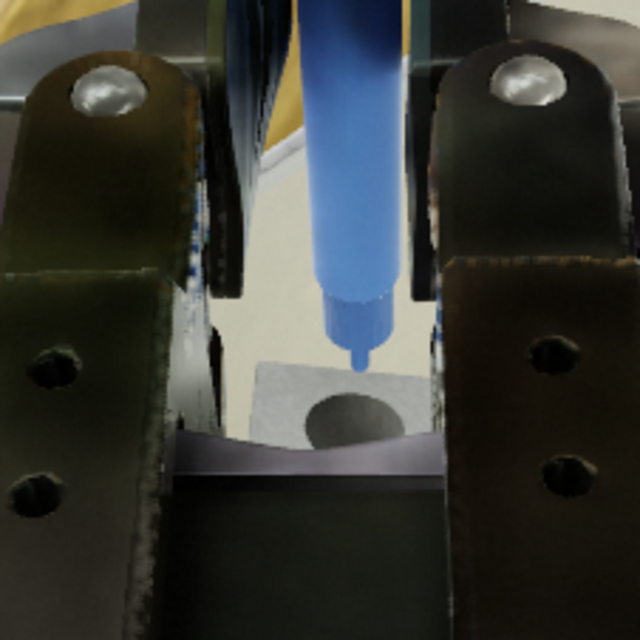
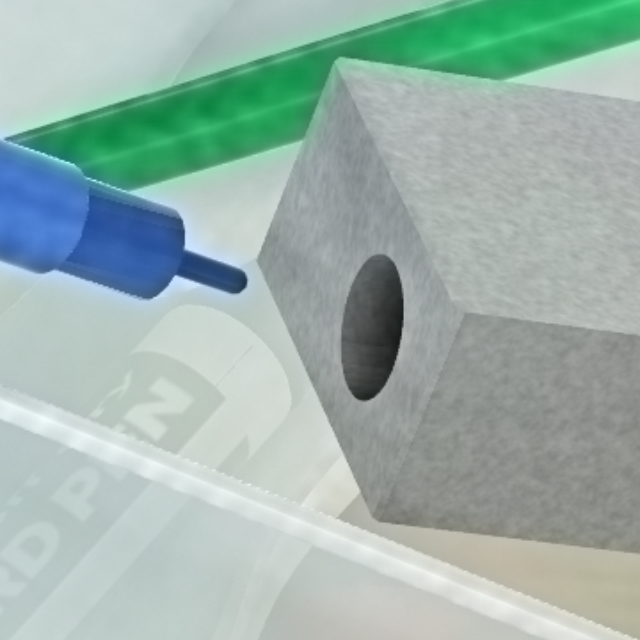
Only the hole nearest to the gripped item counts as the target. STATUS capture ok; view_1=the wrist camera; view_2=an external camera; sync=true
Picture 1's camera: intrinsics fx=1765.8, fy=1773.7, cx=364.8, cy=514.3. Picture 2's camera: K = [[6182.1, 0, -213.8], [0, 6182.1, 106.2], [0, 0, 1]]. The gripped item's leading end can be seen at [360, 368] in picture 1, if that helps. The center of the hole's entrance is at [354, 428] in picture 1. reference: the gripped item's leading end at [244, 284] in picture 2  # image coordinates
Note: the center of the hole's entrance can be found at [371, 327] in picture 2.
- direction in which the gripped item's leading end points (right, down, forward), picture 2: [0.82, 0.28, 0.51]
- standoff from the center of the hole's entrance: 12.9 mm
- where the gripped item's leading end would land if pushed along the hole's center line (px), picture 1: [350, 444]
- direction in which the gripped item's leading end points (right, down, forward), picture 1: [0.01, 0.47, 0.88]
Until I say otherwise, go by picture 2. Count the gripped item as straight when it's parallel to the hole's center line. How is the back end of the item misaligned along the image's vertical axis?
Tilted up
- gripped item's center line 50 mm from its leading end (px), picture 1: [351, 74]
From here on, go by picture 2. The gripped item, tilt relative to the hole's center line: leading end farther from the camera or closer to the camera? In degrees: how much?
farther, 13°
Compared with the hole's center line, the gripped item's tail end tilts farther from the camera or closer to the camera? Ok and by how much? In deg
closer, 13°
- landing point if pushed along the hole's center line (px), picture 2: [384, 303]
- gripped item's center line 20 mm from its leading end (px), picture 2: [54, 219]
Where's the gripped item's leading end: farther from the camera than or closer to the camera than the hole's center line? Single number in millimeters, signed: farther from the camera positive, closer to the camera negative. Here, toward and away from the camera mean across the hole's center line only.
-1.9
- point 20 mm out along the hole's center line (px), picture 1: [370, 306]
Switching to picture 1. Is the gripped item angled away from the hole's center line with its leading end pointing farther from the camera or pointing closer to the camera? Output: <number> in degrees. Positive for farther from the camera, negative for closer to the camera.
15
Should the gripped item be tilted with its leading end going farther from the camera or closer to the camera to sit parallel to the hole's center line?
closer
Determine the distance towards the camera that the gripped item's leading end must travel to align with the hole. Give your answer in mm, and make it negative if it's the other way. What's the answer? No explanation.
-2.9
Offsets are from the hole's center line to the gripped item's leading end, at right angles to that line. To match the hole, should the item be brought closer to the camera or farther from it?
Farther
